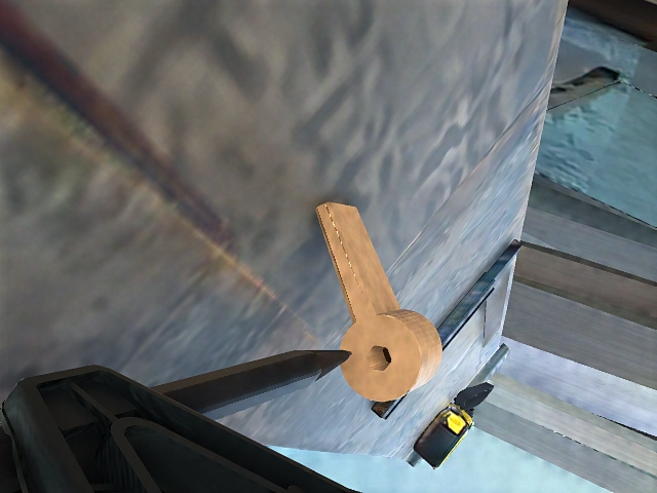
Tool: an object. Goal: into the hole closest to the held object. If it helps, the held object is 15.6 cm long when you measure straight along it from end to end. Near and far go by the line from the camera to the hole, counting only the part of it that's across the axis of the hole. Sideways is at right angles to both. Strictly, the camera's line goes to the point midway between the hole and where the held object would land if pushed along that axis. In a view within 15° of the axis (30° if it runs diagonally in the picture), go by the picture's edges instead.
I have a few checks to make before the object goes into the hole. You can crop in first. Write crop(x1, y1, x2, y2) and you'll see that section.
crop(280, 280, 400, 400)
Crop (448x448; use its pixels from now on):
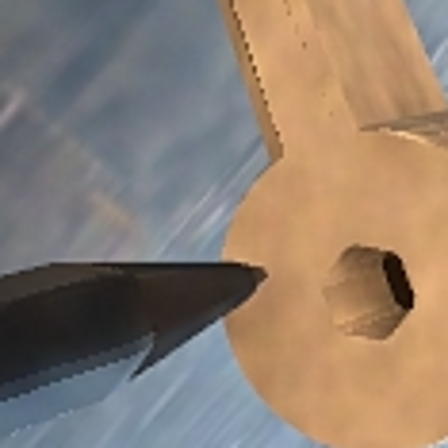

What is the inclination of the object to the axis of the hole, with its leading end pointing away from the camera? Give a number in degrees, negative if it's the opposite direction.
-4

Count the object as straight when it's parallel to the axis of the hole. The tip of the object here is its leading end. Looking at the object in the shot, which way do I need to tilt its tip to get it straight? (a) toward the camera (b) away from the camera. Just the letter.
b

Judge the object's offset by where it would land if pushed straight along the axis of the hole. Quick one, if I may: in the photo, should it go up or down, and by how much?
Down, 3.1 mm

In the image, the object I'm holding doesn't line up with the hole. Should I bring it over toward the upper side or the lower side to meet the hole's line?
lower

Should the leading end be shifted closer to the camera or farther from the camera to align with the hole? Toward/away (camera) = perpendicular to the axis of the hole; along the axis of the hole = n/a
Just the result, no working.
Closer
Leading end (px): [260, 274]
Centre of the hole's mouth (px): [367, 292]
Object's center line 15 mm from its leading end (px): [142, 311]
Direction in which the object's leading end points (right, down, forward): [0.45, 0.00, 0.90]
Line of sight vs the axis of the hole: 20°
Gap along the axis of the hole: 11.4 mm
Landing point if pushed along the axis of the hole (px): [326, 253]
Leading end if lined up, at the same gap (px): [303, 316]
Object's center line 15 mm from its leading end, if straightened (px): [158, 307]
